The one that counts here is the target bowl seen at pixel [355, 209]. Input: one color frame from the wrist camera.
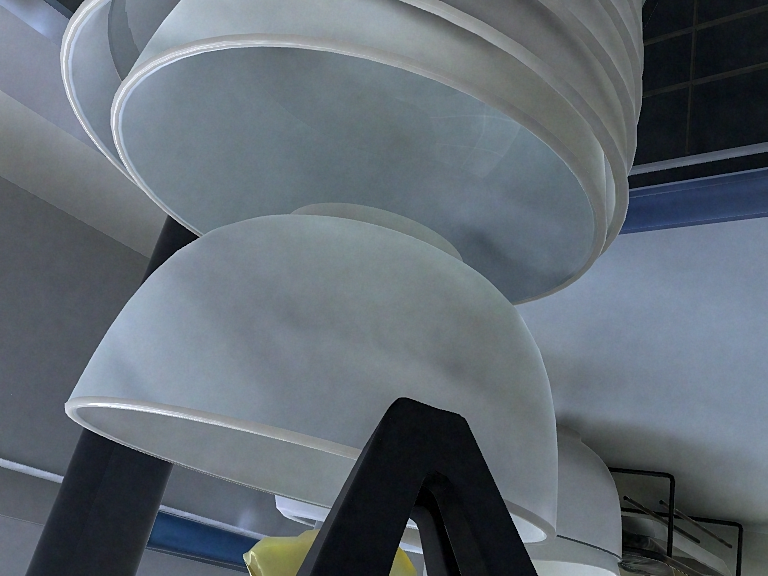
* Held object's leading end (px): (373, 251)
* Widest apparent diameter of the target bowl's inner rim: 484 px
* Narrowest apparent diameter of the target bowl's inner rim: 226 px
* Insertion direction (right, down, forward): [0.24, -0.90, 0.36]
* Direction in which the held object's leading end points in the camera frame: [0.24, -0.90, 0.37]
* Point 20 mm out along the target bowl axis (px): (334, 282)
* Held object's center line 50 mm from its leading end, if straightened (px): (323, 433)

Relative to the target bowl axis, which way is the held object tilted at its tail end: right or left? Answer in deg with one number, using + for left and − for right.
0

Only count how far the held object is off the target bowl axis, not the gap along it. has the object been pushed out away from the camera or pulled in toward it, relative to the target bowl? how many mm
pushed out away from the camera, 18.0 mm

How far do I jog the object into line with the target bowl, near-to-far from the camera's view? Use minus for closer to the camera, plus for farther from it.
-18.0 mm
